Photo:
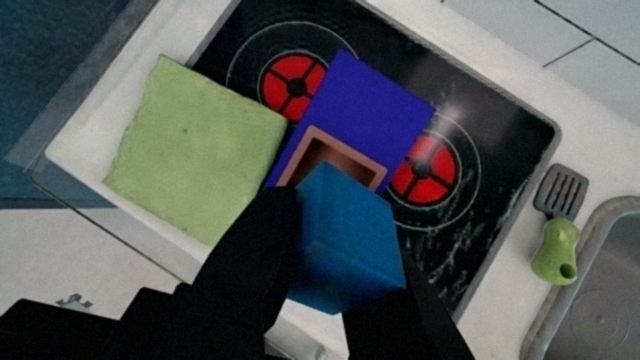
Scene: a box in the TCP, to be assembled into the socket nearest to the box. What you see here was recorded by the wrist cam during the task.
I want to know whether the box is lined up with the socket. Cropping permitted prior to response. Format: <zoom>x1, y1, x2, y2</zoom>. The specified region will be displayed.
<zoom>230, 100, 490, 360</zoom>
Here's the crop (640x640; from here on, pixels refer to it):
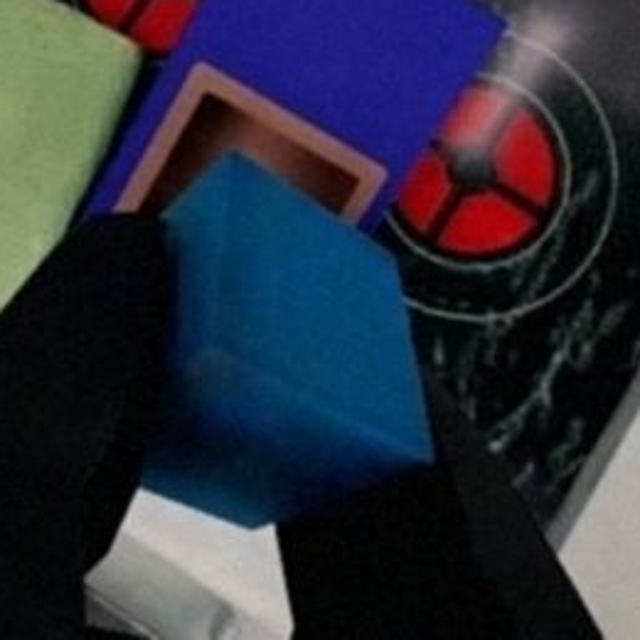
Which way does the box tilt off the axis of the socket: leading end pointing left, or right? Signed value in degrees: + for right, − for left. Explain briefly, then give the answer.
Leading end at (248, 259)
20 mm back along its center line: (240, 383)
If it were straight, that would be at (258, 316)
The difference has a component of 15.7 px left
At about 8.59 px/mm, that's 15.7 / 8.59 = 1.8 mm
Its back end leans asin(1.8 / 20) = 5° that way, so its leading end points right
Answer: 5
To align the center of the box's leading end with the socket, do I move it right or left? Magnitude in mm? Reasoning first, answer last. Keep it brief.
Leading end at (248, 259), socket at (238, 213)
Gap along the axis ≈ 25.7 mm
Pushed straight in, it lands at (241, 214)
Its miss has a component of 2.6 px right
Scale that way ≈ 5.29 px/mm
Offset = 2.6 / 5.29 = 0.5 mm
Answer: Left, 0.5 mm
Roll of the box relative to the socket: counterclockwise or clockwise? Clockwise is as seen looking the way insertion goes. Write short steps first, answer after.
Across its leading end, its midline runs from (163, 208) to (323, 303)
Matched to the socket, that would run from (155, 218) to (333, 296)
So it's rolled about 9° clockwise
Answer: Clockwise
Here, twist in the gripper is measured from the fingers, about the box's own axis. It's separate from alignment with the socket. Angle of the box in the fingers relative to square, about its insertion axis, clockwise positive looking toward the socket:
+8°
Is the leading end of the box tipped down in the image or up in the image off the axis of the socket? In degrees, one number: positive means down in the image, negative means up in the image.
-29
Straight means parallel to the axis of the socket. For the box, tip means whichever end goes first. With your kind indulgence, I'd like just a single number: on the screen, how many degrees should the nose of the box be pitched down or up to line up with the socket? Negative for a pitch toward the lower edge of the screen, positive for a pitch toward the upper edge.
-29°
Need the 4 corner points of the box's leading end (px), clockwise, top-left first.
(108, 262), (231, 141), (399, 255), (260, 343)
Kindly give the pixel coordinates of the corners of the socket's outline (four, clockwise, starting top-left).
(205, 88), (363, 180), (268, 327), (116, 246)
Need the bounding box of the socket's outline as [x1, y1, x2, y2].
[116, 88, 363, 327]
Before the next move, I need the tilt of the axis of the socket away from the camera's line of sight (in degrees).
15 deg
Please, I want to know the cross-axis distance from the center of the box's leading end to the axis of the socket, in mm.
0.5 mm
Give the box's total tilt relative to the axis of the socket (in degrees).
30 deg
